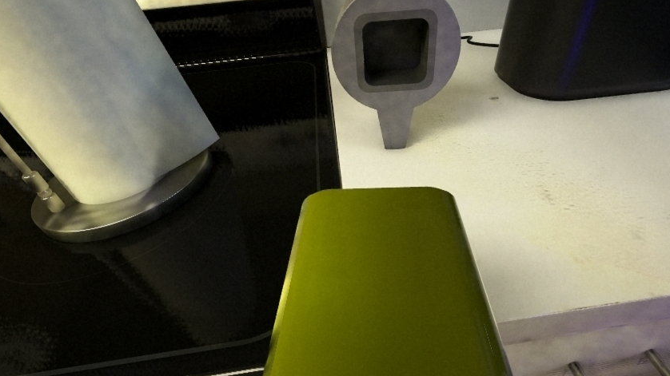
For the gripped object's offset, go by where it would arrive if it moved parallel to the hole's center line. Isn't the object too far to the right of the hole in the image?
No
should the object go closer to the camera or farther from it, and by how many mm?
closer to the camera, 3.0 mm
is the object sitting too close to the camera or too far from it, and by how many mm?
too far from the camera, 3.0 mm
